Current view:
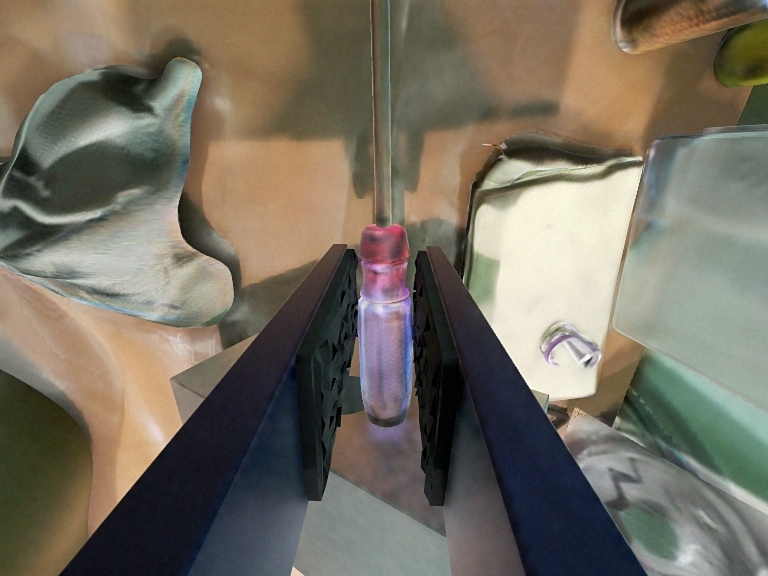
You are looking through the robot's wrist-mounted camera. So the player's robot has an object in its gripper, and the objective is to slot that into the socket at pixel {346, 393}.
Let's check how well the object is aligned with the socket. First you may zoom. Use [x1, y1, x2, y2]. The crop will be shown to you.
[250, 226, 600, 576]
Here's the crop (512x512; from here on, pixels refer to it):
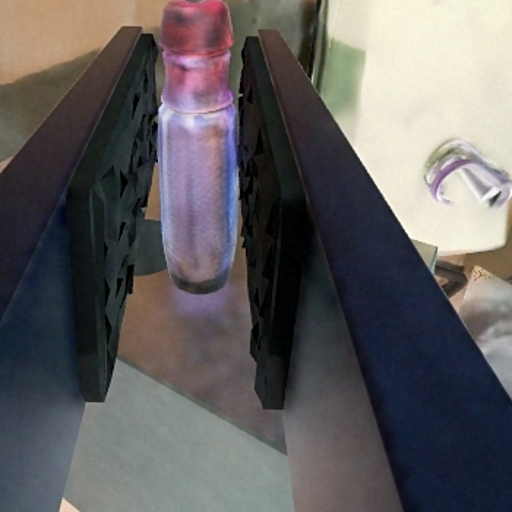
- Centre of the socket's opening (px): [141, 245]
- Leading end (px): [200, 277]
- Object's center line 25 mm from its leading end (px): [198, 170]
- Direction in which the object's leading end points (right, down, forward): [0.02, 0.93, 0.36]
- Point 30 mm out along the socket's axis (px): [132, 126]
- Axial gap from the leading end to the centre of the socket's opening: 1 mm
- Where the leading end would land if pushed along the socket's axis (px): [200, 282]
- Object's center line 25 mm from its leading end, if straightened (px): [197, 170]
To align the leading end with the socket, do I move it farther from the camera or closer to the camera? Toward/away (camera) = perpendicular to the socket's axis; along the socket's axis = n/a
Farther
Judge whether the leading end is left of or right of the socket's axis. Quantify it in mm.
12 mm right
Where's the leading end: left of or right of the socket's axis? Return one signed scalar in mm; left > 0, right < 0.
-12
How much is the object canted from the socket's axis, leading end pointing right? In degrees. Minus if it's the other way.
0
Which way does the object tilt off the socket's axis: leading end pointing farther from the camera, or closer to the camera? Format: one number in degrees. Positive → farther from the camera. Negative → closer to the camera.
0
